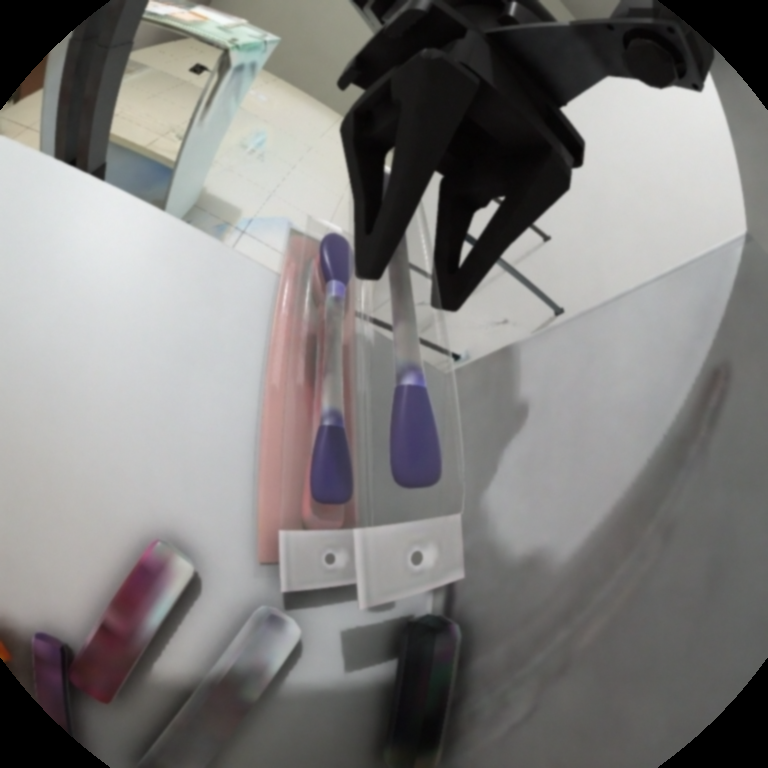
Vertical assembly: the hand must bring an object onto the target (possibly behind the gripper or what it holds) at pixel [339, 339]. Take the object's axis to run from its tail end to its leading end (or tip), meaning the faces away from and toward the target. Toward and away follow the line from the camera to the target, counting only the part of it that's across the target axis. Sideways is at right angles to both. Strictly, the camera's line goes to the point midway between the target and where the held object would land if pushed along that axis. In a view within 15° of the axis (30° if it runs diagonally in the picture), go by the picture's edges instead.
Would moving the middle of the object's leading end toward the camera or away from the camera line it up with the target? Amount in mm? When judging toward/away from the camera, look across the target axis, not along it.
away, 6 mm

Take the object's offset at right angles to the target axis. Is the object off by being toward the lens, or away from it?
Toward the lens, 6 mm.

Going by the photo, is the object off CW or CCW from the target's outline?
It's off 3° CCW.

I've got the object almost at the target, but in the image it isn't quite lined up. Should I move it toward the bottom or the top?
top

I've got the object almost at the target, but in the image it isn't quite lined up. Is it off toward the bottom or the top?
bottom

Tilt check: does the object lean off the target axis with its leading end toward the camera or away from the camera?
away

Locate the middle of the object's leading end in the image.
(395, 323)

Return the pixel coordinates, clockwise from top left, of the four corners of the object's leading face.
(347, 159), (413, 192), (461, 577), (356, 608)

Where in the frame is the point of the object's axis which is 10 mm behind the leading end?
(412, 311)

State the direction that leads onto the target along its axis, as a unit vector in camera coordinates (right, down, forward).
[-0.64, 0.32, 0.70]

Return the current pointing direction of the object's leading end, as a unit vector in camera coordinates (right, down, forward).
[-0.57, 0.30, 0.77]

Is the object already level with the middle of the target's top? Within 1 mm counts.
no

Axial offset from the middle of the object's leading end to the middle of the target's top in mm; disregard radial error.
37 mm

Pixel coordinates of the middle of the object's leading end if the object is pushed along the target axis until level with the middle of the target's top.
(342, 359)
